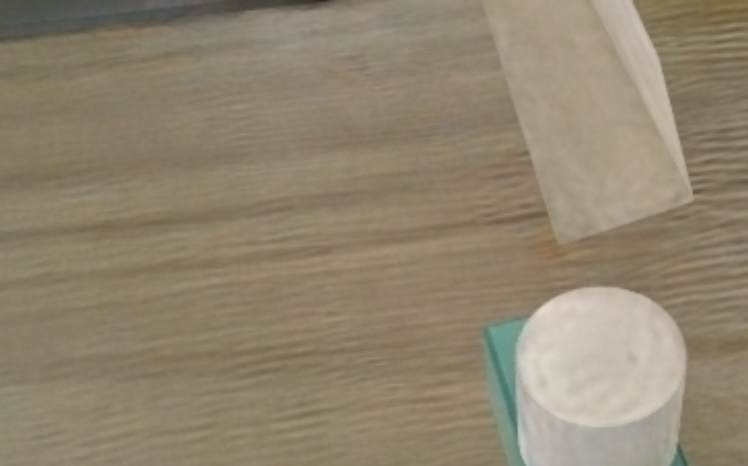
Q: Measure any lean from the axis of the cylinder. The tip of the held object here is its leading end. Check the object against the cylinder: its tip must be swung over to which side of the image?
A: Left

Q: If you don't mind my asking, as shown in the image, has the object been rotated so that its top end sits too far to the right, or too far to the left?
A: Its top end sits 15° too far to the left.

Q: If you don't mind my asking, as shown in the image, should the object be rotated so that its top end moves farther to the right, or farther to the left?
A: Its top end should move 15° farther to the right.

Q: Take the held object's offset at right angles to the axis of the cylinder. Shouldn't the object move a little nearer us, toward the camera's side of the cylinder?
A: Yes

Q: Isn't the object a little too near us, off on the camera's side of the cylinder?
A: No

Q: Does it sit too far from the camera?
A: Yes.

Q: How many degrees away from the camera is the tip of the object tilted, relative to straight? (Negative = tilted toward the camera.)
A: 6°

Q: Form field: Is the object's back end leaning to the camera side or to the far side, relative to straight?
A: The back end leans 6° to the camera side.

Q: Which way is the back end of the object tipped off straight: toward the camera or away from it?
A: The back end is tipped toward the camera.
